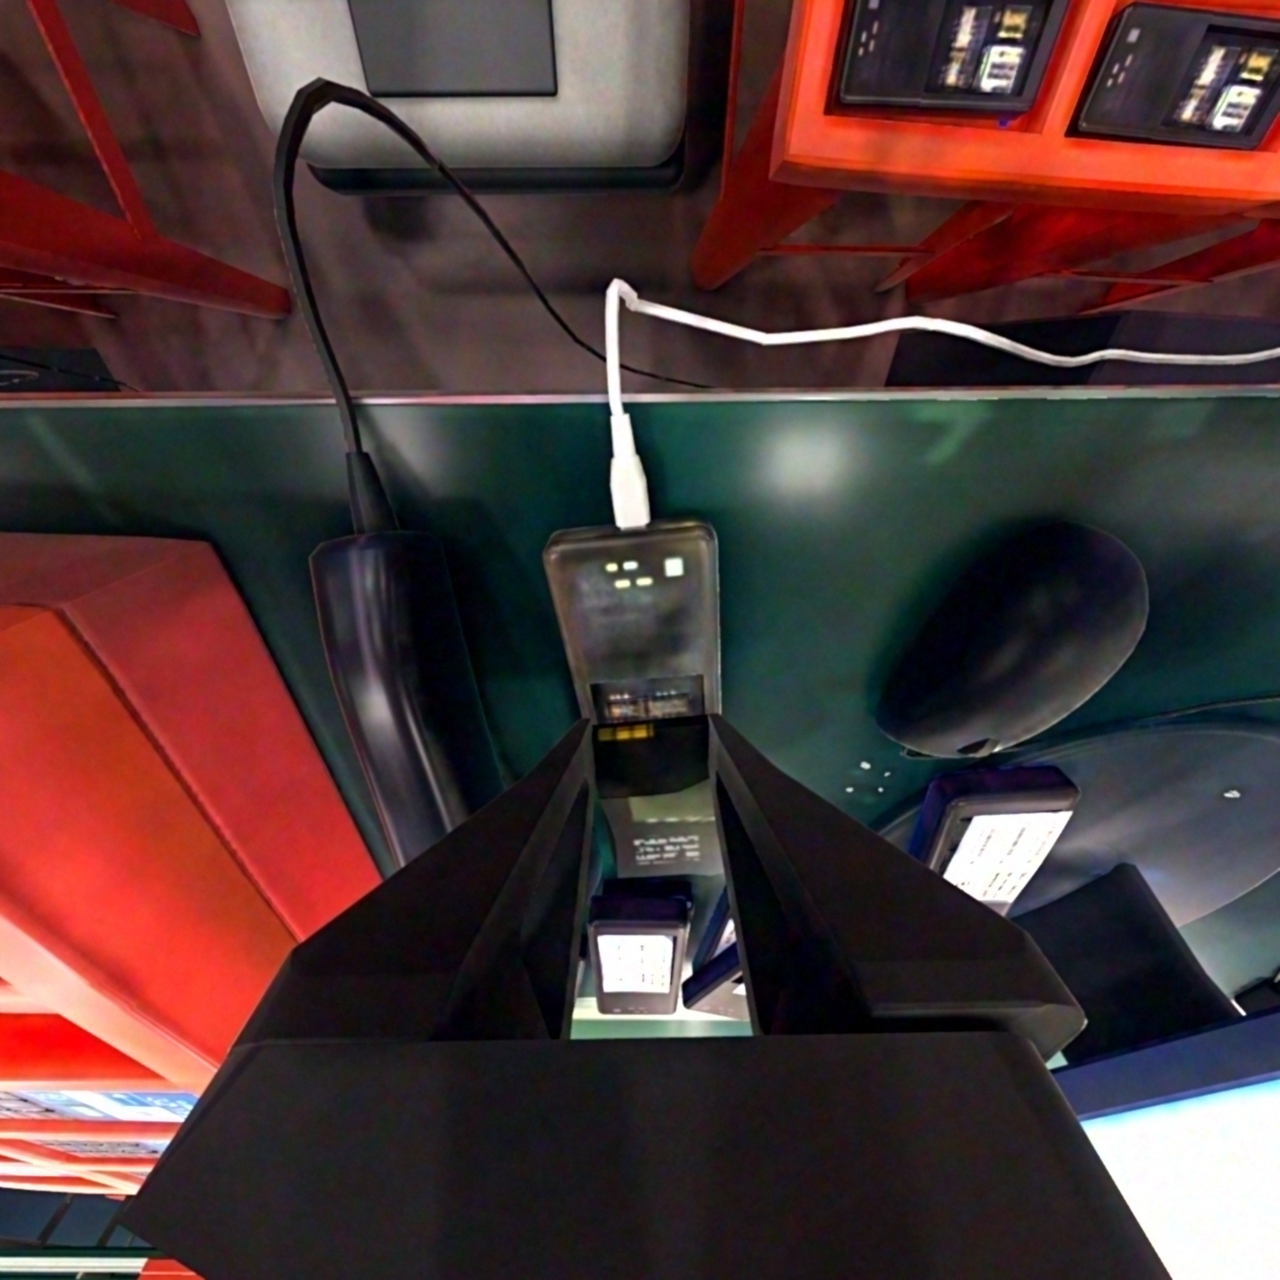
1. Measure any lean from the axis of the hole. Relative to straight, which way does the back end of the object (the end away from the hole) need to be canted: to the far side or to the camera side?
Far side

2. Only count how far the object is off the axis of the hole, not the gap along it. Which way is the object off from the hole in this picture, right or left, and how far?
Right, 0.7 mm

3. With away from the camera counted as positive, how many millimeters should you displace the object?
4.9 mm
